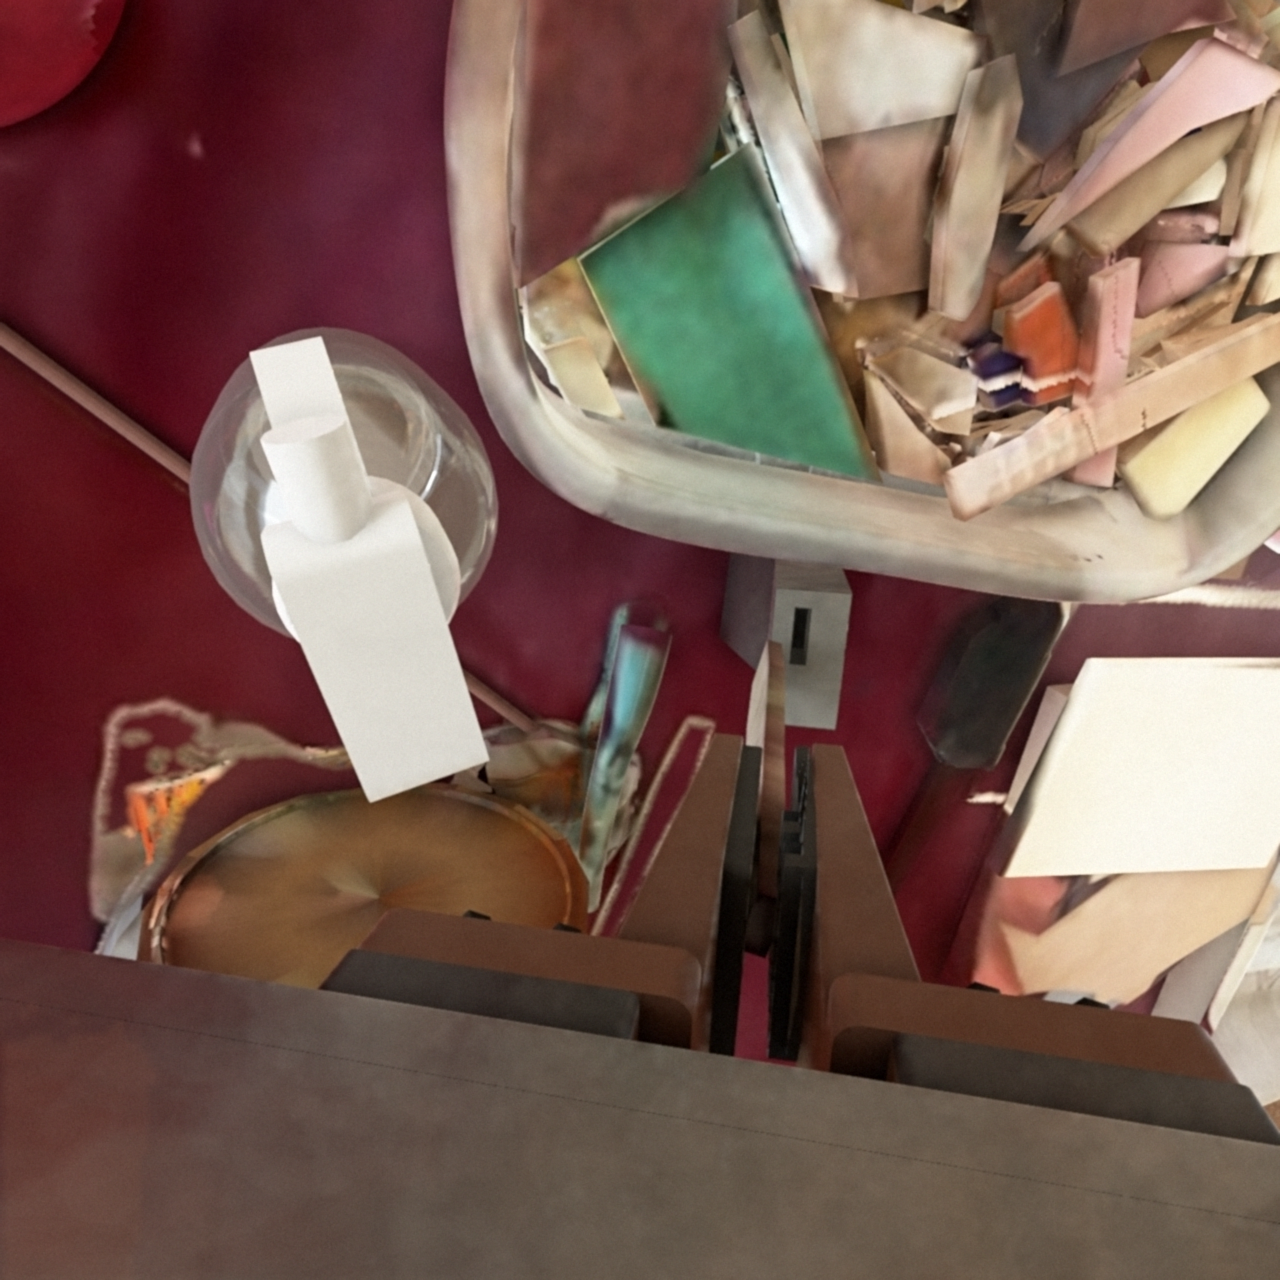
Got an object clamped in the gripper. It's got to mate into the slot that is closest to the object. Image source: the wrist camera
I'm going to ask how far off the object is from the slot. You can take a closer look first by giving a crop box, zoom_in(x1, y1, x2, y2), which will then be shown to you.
zoom_in(710, 550, 930, 770)
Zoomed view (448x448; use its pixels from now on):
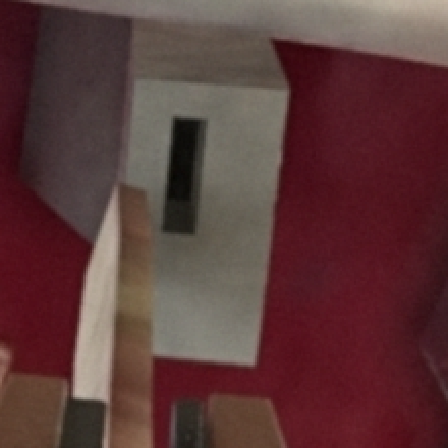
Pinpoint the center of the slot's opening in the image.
(184, 176)
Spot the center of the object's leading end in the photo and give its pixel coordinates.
(116, 230)
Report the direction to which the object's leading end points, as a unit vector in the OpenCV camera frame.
[0.15, -0.26, 0.95]
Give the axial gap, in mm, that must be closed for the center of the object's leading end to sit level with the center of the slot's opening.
6.7 mm
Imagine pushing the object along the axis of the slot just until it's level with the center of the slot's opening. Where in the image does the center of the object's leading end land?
(116, 215)
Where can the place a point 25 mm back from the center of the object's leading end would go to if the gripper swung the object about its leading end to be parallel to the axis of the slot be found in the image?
(114, 297)
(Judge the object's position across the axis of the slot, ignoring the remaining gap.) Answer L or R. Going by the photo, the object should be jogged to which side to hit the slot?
R
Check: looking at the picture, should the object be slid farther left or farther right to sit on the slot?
Farther right
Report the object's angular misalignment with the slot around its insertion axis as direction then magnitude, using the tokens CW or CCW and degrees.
CW 13
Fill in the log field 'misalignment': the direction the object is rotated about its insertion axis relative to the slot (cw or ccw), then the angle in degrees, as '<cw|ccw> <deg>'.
cw 13
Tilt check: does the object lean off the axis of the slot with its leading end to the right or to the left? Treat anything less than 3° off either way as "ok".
ok
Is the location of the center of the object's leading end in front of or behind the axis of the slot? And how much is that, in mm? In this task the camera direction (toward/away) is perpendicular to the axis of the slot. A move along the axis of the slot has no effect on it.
4.8 mm behind
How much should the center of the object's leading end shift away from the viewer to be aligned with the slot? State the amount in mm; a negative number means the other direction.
-4.8
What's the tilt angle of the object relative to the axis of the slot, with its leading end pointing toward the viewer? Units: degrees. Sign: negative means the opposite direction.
-1
